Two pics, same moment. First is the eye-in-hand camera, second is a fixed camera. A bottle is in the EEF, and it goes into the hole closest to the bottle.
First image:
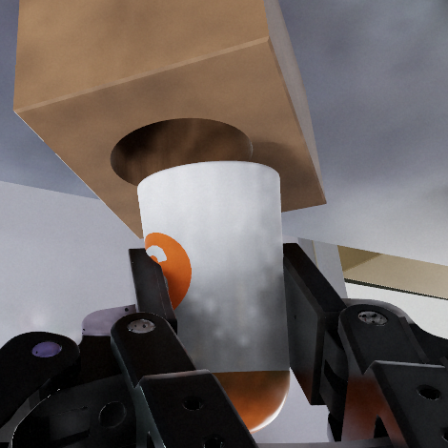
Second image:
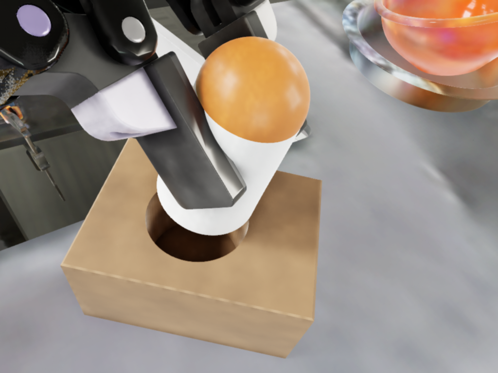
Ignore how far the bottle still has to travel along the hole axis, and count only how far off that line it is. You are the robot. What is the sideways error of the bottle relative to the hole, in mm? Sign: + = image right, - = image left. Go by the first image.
+6.0 mm
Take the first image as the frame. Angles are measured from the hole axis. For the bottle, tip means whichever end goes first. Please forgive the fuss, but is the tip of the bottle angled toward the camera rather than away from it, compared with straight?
Yes
